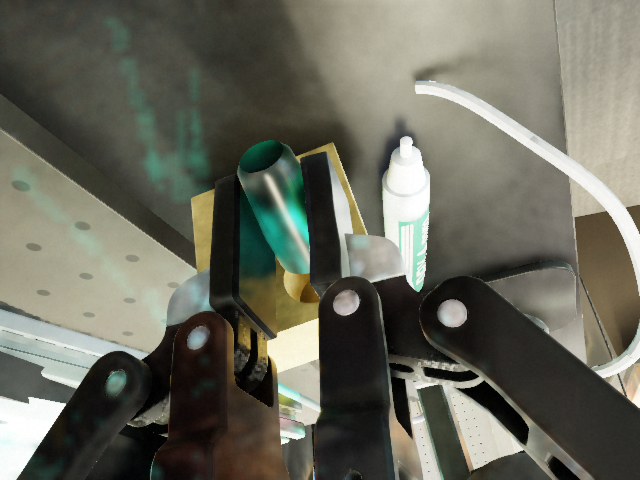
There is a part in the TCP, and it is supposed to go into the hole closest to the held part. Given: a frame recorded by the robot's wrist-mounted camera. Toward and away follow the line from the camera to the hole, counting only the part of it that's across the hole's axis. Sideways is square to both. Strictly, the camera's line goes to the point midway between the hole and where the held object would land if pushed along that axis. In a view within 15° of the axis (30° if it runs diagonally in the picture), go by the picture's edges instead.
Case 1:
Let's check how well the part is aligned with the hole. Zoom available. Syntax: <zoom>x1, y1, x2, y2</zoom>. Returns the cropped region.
<zoom>220, 110, 430, 320</zoom>
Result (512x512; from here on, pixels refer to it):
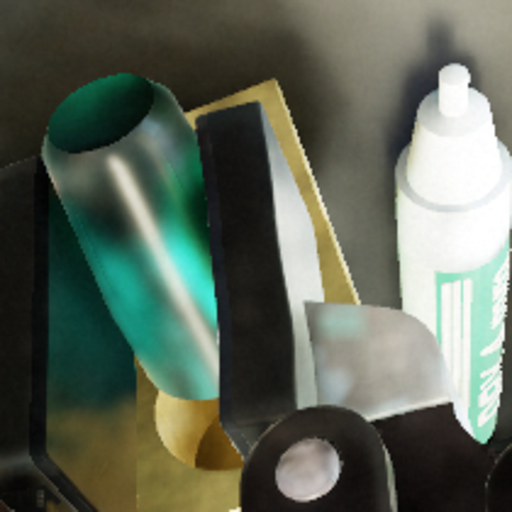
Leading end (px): [215, 337]
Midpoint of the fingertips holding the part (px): [160, 193]
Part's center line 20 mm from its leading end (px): [148, 217]
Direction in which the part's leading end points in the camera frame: [0.33, 0.63, 0.70]
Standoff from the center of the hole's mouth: 10.0 mm
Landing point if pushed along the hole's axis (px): [240, 380]
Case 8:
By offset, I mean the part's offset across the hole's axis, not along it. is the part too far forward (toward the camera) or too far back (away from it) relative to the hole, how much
too far back, 1.6 mm
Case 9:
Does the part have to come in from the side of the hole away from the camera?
Yes
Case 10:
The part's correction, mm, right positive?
-2.1 mm
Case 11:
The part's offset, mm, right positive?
2.1 mm
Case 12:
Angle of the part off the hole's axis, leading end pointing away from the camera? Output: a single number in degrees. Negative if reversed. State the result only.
-7
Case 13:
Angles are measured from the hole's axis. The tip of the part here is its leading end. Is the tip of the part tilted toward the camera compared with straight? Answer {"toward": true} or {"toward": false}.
{"toward": true}
